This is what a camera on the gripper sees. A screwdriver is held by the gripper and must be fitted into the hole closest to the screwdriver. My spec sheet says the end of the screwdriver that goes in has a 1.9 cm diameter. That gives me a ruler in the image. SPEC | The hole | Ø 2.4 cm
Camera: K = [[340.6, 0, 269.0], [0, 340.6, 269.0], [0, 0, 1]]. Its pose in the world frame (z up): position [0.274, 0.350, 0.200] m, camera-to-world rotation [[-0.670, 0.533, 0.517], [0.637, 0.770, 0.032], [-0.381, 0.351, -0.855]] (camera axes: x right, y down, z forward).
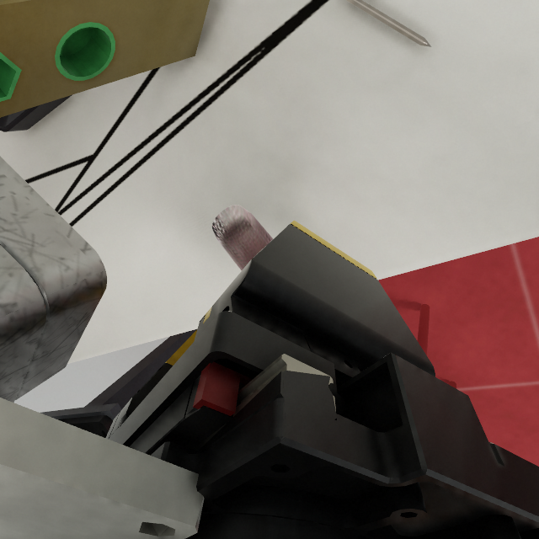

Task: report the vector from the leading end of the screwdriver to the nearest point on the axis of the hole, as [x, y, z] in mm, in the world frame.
[-0.1, 0.0, 0.1]
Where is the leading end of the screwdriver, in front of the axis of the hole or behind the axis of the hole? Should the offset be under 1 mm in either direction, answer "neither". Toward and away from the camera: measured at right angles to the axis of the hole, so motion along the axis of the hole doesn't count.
neither
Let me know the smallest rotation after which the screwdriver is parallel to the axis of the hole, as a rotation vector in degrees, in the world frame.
[-12, 0, -6]
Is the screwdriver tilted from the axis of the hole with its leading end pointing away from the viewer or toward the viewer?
away
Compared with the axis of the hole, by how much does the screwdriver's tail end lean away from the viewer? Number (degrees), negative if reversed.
-14
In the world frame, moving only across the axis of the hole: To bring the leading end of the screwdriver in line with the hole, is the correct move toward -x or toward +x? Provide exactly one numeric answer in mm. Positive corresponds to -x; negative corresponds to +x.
0
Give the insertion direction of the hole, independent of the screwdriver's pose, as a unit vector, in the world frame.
[0.02, -1.00, 0.00]
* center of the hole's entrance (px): (86, 53)
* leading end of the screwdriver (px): (224, 215)
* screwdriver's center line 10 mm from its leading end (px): (238, 231)
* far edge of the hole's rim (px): (100, 69)
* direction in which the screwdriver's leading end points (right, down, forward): [-0.62, -0.75, 0.21]
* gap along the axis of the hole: 92 mm
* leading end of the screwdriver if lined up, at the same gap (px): (224, 215)
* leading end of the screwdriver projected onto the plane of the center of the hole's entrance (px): (87, 53)
